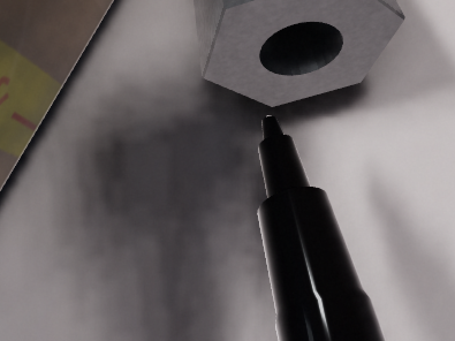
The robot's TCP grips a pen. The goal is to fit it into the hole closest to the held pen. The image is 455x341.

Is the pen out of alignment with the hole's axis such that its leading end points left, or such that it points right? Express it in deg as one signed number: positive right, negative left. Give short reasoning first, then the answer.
Leading end at [267, 115]
20 mm back along its center line: [303, 243]
If it were straight, that would be at [296, 249]
The difference has a component of 8.9 px right
At about 7.66 px/mm, that's 8.9 / 7.66 = 1.2 mm
Its rear end leans asin(1.2 / 20) = 3° that way, so its leading end points left
Answer: -3

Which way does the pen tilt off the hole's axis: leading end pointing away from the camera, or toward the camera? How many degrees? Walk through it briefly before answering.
If it were straight, the pen would be seen about 60° from end-on
It's seen about 56° from end-on
Its rear end leans 60 - 56 = 4° toward the camera, so its leading end points away from the camera
Answer: 4° away

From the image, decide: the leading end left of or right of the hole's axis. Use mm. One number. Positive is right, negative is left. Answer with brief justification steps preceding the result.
Leading end at [267, 115], hole at [301, 50]
Gap along the axis ≈ 10.0 mm
Pushed straight in, it lands at [256, 65]
Its miss has a component of 46.9 px left
Scale that way ≈ 5.72 px/mm
Offset = 46.9 / 5.72 = 8.2 mm
Answer: -8.2

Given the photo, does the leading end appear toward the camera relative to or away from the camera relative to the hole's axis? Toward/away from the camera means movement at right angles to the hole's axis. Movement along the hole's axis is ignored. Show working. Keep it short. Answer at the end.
Leading end at [267, 115], hole at [301, 50]
Gap along the axis ≈ 10.0 mm
Pushed straight in, it lands at [256, 65]
Its miss has a component of 3.9 px away from the camera
Scale that way ≈ 3.38 px/mm
Offset = 3.9 / 3.38 = 1.2 mm
Answer: away

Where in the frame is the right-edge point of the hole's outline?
[343, 39]

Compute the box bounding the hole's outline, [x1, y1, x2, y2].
[259, 21, 343, 75]

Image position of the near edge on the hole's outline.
[296, 23]

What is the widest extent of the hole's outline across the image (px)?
85

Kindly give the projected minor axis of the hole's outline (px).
50

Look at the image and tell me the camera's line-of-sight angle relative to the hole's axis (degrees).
54

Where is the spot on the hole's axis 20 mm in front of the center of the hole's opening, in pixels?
[334, 159]
